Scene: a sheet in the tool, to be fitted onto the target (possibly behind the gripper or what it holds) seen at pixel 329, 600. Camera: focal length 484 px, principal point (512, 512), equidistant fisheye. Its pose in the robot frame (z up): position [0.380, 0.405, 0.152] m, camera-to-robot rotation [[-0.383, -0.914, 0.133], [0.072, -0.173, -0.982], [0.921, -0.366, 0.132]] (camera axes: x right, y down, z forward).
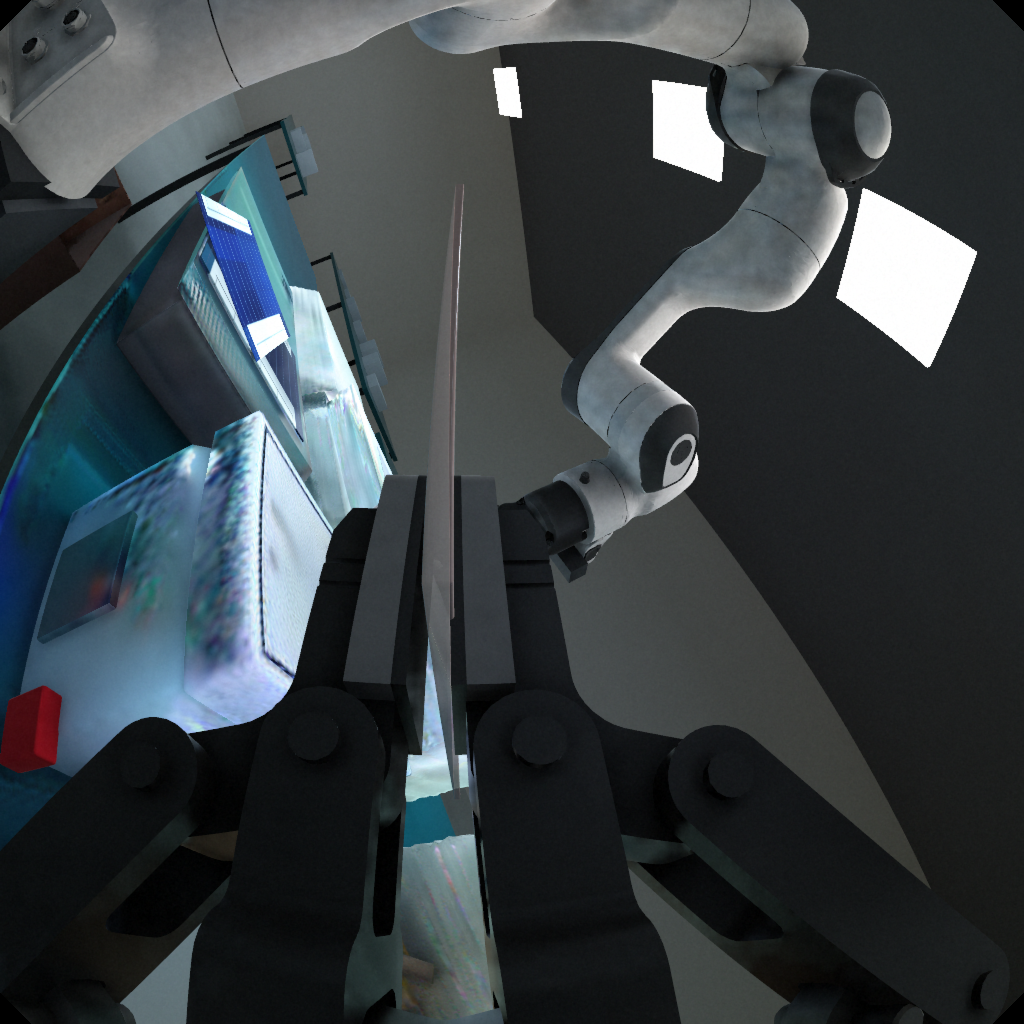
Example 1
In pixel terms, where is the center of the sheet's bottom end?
(445, 546)

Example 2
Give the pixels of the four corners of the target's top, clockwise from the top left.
(261, 409), (361, 572), (413, 774), (253, 665)

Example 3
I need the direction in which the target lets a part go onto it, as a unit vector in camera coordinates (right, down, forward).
[-0.92, 0.37, -0.13]

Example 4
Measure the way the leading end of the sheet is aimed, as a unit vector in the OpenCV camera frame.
[-0.99, 0.00, -0.12]

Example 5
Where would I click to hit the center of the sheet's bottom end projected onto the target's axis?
(449, 552)

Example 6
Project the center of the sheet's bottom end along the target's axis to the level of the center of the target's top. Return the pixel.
(315, 598)

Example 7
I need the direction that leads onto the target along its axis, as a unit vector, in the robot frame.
[0.00, 0.00, -1.00]

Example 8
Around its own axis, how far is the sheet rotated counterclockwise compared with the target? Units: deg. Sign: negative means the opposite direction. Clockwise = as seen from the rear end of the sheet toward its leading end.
+6

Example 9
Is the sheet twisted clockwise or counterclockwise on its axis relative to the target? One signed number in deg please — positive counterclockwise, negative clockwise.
+6

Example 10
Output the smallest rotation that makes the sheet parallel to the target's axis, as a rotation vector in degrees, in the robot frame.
[-3, 22, 0]

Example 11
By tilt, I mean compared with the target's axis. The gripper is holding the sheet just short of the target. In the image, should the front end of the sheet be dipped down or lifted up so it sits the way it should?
down

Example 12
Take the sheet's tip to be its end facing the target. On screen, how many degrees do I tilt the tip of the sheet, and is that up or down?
22°, down

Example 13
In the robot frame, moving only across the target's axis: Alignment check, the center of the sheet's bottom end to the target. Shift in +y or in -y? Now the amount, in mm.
17.5 mm -y

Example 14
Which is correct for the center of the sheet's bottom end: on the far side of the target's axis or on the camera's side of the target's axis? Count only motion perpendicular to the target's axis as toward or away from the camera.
camera's side

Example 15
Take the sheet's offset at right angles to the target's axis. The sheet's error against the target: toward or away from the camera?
Toward

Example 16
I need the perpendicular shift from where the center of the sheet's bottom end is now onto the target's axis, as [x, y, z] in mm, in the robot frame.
[-1.1, -17.5, 0.0]

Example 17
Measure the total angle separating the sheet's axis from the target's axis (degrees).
22
